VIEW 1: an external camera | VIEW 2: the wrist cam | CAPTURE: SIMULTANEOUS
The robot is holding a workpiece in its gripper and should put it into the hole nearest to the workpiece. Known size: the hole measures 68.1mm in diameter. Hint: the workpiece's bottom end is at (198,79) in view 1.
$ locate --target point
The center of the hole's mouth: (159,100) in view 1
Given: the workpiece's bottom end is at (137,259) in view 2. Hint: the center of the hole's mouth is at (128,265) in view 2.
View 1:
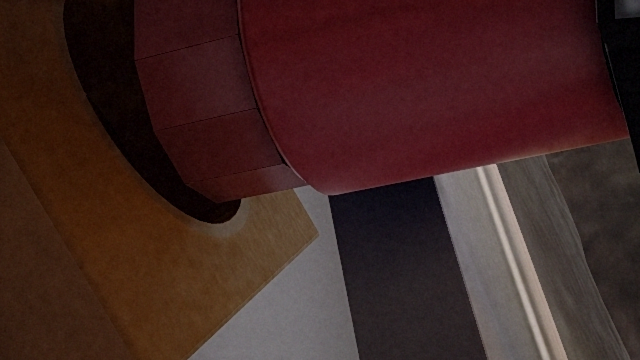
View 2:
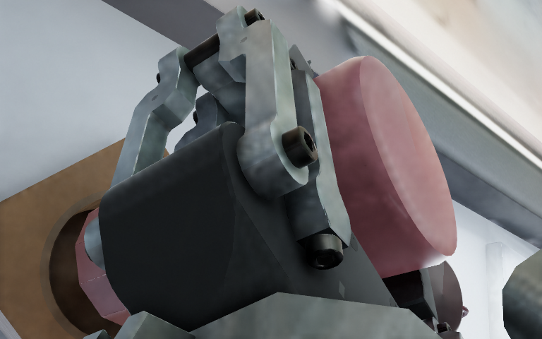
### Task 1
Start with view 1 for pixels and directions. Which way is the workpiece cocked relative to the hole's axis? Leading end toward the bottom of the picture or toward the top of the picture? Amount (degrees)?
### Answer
Up, 16.9°
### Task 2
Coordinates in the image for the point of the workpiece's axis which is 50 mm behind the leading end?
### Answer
(393,32)
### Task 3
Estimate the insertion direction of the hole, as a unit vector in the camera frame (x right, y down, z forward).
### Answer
[-0.83, 0.47, 0.30]
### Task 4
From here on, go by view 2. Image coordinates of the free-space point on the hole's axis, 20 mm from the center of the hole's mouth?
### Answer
(144,260)
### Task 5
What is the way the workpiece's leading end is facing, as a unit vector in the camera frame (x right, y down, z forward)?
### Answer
[-0.79, 0.35, 0.51]
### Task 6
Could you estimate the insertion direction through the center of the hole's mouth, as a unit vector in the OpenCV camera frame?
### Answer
[-0.61, 0.27, 0.74]
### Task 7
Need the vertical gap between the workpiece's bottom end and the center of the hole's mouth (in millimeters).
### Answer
11.0 mm
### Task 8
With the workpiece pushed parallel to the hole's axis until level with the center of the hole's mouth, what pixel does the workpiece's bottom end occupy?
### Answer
(128,262)
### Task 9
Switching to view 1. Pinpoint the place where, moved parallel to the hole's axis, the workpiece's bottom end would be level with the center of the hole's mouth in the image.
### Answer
(162,102)
